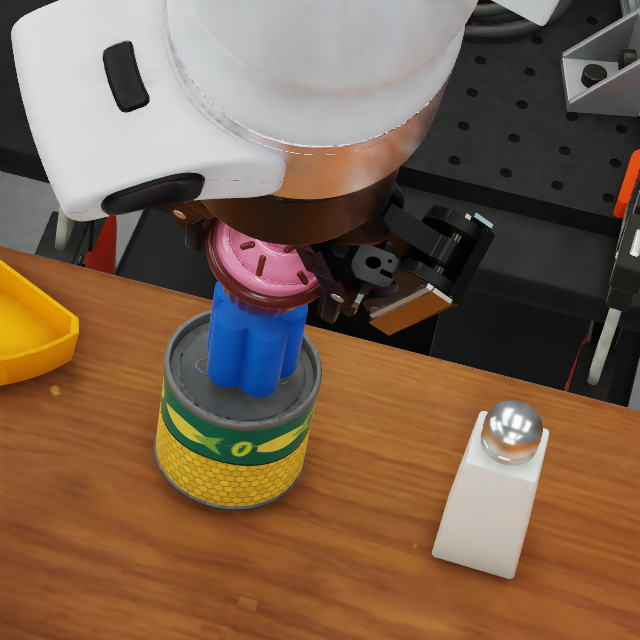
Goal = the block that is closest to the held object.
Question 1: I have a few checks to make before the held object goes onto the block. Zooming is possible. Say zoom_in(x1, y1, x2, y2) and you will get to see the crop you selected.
zoom_in(140, 180, 340, 380)
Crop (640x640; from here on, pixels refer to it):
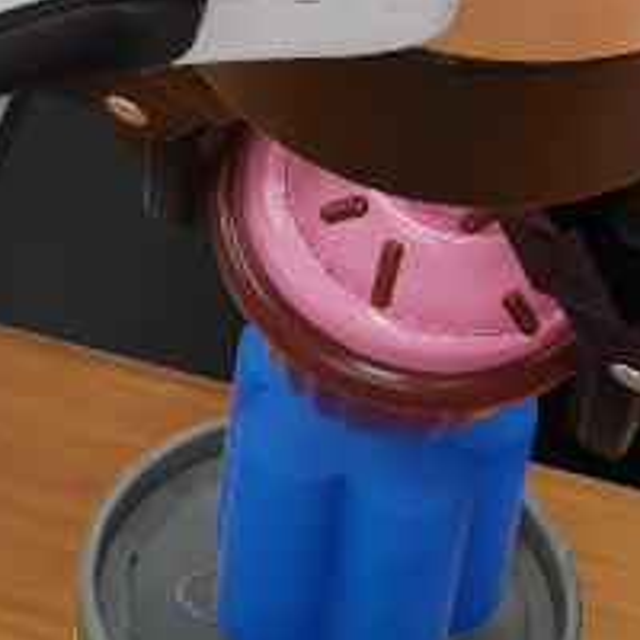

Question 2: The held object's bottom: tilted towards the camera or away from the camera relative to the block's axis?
Away
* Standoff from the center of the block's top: 11.8 mm
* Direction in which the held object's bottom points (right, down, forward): [-0.18, 0.49, 0.85]
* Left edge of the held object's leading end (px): (258, 300)
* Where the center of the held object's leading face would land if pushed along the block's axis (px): (382, 392)
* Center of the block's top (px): (380, 392)
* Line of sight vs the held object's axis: 32°
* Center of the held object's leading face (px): (393, 328)
